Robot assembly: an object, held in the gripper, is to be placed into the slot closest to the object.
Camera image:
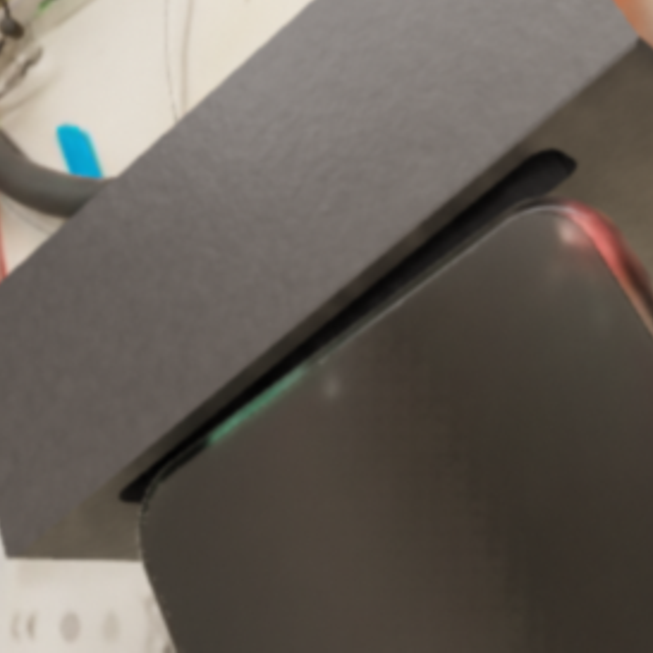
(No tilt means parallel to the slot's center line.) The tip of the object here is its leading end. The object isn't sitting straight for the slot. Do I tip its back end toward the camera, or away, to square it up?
Toward
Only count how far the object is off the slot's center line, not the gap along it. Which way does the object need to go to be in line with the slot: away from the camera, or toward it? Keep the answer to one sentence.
It needs to go away from the camera.
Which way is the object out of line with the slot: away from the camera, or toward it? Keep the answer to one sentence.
It is out of line toward the camera.
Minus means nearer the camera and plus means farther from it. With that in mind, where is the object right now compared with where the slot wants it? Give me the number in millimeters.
-3 mm
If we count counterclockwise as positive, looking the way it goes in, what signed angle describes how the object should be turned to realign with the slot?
2°
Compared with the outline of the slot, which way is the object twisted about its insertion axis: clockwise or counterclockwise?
It's twisted clockwise.
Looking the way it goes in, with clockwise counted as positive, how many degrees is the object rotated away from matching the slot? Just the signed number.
+2
